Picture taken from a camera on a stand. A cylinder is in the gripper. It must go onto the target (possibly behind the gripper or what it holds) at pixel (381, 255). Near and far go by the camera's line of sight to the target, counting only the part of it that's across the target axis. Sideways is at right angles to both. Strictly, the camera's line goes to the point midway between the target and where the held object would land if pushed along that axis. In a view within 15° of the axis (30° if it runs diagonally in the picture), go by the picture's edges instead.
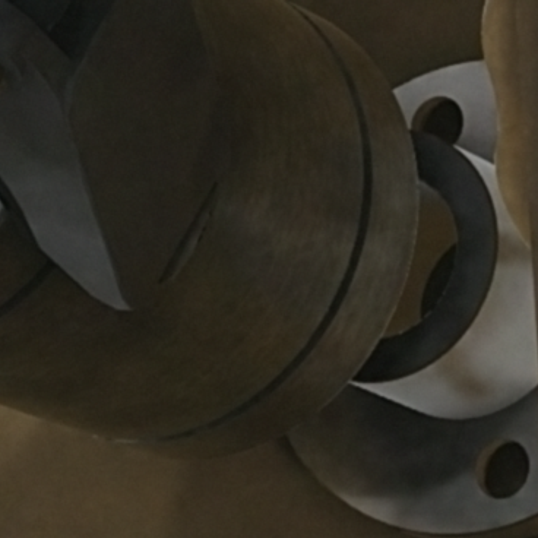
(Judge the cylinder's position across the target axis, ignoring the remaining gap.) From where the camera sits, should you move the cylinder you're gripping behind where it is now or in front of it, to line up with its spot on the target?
In front
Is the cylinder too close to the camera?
No.
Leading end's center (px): [215, 229]
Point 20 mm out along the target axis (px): [288, 212]
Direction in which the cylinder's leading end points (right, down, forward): [0.50, 0.16, 0.85]
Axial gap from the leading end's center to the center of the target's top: 10.2 mm
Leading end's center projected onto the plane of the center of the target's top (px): [263, 250]
